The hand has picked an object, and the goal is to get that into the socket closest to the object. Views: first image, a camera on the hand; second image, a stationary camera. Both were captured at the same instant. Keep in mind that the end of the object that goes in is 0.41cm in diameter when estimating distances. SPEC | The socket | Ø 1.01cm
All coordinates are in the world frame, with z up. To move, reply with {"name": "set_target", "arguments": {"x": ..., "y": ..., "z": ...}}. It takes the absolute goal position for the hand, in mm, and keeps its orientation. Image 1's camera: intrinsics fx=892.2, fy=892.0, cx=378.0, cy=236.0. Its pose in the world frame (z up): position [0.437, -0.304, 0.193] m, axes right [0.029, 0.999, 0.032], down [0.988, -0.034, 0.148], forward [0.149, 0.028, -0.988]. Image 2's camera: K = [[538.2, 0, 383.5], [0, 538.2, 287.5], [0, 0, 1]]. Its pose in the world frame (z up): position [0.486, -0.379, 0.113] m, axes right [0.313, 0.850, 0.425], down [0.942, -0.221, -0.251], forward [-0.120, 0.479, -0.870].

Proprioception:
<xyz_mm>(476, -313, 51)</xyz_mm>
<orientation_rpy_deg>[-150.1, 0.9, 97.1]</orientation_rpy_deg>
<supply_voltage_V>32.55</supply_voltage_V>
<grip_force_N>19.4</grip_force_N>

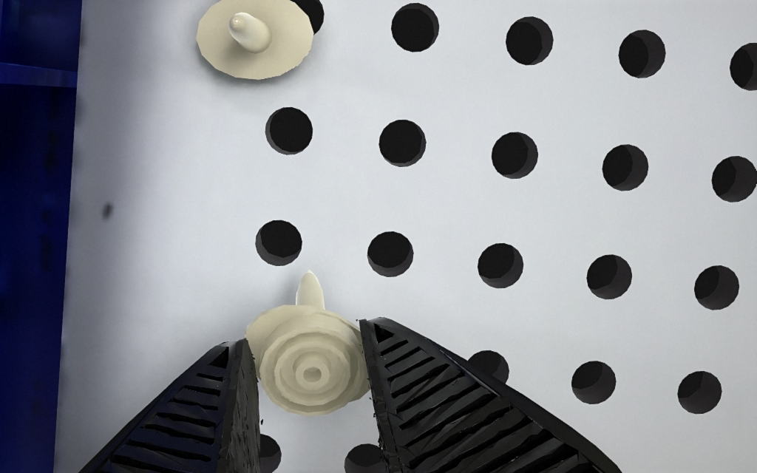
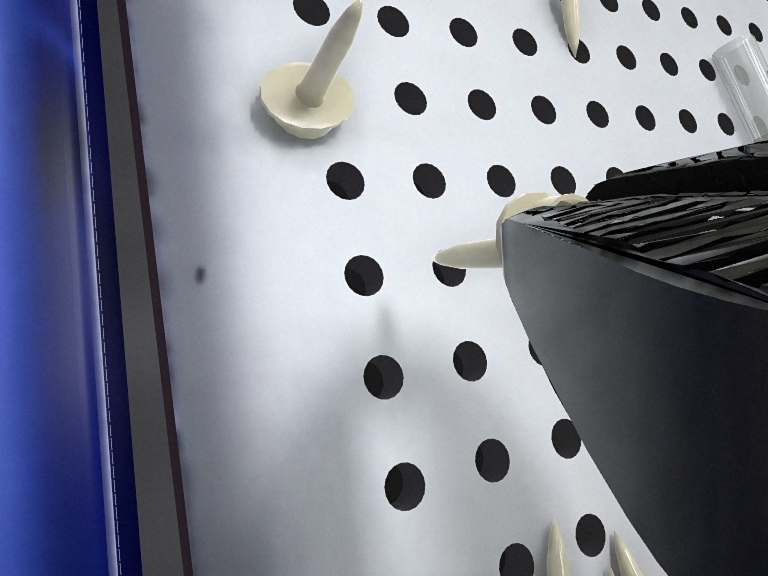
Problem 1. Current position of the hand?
(476, -313, 51)
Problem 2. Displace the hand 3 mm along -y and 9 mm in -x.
{"name": "set_target", "arguments": {"x": 467, "y": -316, "z": 51}}
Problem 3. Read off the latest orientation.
[-150.1, 0.9, 97.1]
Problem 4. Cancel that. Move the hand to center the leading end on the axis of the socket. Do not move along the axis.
{"name": "set_target", "arguments": {"x": 473, "y": -320, "z": 51}}
